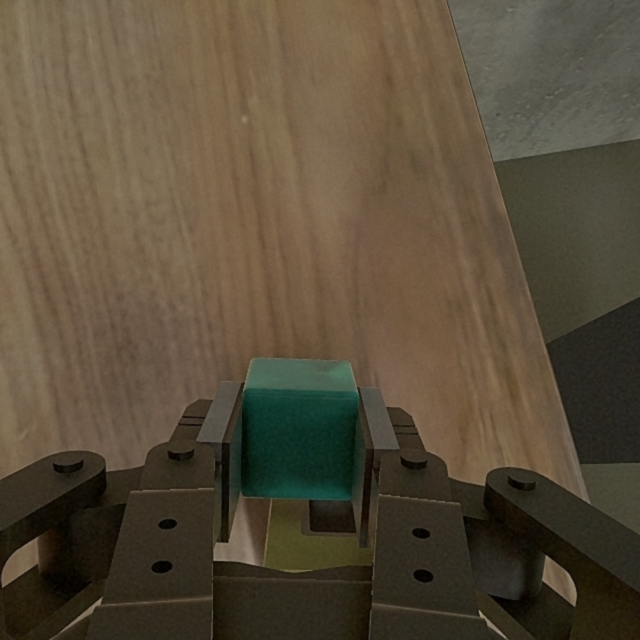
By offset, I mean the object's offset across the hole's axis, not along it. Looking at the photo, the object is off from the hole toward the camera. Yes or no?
No
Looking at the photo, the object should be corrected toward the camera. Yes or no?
Yes
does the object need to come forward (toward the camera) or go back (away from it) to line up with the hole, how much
forward, 0.9 mm
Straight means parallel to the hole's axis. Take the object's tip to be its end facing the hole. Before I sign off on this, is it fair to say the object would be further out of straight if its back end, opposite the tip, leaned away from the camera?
No
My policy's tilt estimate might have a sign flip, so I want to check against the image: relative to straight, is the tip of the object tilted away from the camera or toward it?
The tip is tilted away from the camera.
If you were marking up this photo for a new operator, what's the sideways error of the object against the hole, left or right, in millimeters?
Left, 17.4 mm
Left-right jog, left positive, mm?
-17.4 mm
